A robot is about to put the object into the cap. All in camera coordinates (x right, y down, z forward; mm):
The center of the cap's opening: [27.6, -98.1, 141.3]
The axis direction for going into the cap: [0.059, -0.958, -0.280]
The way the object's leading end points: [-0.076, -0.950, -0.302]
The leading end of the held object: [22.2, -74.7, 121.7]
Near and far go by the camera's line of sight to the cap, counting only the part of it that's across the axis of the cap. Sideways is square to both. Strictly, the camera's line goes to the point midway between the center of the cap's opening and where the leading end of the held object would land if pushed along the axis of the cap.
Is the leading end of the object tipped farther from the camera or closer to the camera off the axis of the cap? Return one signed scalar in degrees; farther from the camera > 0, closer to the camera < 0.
-2.5

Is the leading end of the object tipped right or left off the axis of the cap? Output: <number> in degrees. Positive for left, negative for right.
7.5

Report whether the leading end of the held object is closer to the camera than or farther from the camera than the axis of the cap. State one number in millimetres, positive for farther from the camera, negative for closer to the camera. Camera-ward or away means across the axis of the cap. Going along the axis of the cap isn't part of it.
-25.8
